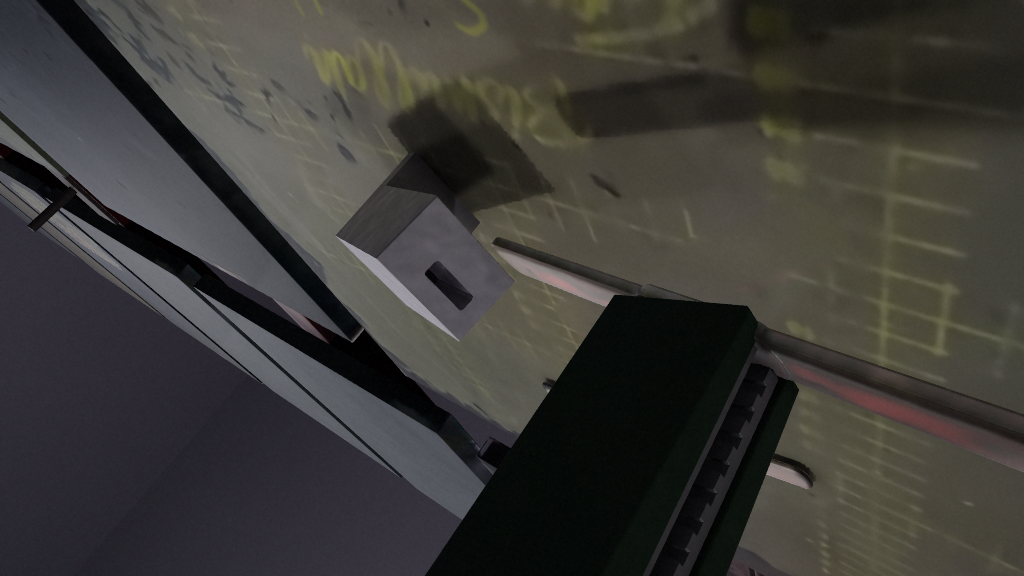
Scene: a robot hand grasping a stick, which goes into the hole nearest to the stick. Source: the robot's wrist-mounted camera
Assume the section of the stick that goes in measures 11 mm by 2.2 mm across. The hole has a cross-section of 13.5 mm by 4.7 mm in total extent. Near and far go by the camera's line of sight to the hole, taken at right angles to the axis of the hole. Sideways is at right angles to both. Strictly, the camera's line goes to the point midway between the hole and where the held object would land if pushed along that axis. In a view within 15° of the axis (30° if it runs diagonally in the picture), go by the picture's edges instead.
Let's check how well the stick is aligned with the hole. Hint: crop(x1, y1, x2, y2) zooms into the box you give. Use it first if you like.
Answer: crop(390, 110, 630, 350)
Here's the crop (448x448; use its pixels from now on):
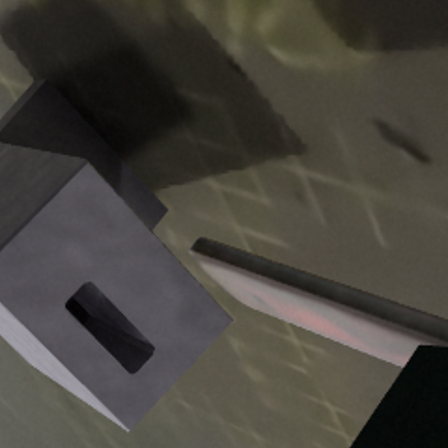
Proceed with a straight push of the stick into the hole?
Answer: Not yet. Tilt the stick's rear end 9° toward the viewer, pivoting on its leading end. Turn it 5° clockwise, as seen from its rear end. Shift the stick 11 mm toward the bottom of the picture. Then slide it straight in.
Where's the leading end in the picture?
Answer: [212, 266]
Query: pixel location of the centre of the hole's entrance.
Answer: [111, 328]
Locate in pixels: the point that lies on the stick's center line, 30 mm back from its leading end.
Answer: [374, 326]
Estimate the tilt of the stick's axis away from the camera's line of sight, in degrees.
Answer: 34°
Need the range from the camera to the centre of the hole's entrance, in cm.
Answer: 18.1 cm
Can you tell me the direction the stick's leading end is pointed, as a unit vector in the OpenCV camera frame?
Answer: [-0.53, -0.23, 0.82]
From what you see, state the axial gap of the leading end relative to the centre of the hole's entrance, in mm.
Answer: 22 mm
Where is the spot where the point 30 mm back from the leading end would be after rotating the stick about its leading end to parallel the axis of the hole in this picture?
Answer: [336, 307]
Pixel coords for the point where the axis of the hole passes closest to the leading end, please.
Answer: [173, 360]
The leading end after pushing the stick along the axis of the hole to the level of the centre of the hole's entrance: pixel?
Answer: [145, 245]
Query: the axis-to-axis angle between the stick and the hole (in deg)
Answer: 9°
